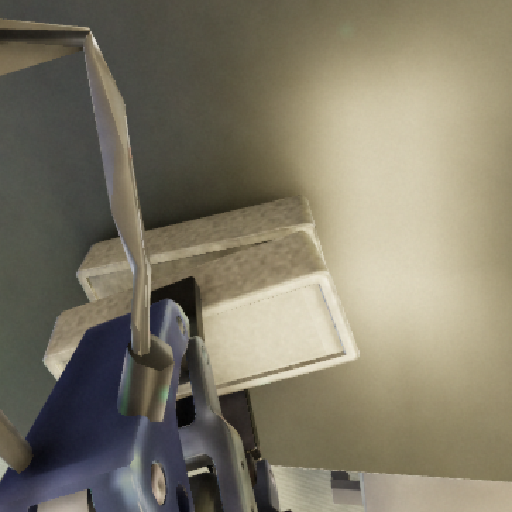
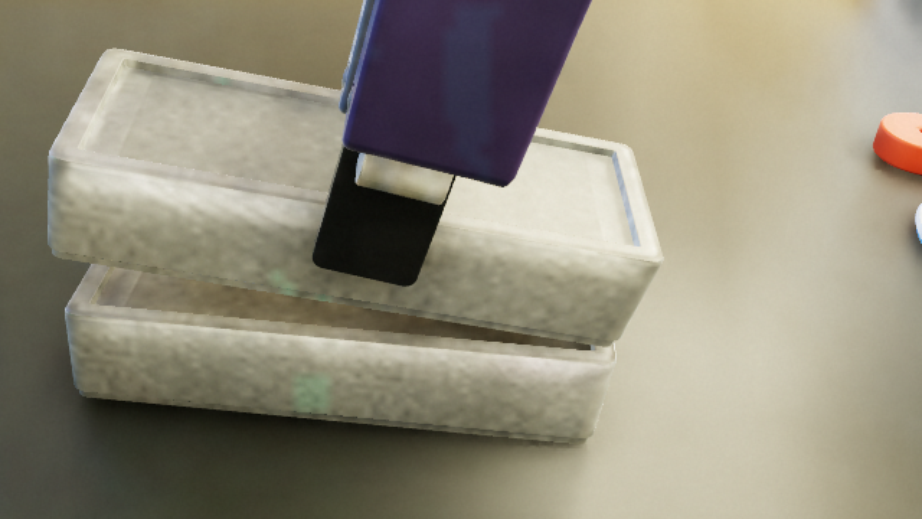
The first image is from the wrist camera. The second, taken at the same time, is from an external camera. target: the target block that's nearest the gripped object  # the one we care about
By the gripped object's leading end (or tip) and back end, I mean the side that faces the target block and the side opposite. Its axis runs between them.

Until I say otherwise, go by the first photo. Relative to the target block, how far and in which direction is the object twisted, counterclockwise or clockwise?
It's twisted 4° counterclockwise.
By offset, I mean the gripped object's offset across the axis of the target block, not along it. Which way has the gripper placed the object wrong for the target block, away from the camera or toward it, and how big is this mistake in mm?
Away from the camera, 2.8 mm.
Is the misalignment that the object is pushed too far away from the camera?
Yes
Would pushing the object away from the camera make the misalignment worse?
Yes
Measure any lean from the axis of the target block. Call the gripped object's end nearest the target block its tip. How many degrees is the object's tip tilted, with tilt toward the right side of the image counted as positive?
-8°
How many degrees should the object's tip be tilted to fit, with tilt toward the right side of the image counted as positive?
8°
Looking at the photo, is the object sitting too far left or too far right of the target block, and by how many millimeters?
Too far right, 0.6 mm
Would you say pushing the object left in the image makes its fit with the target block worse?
No
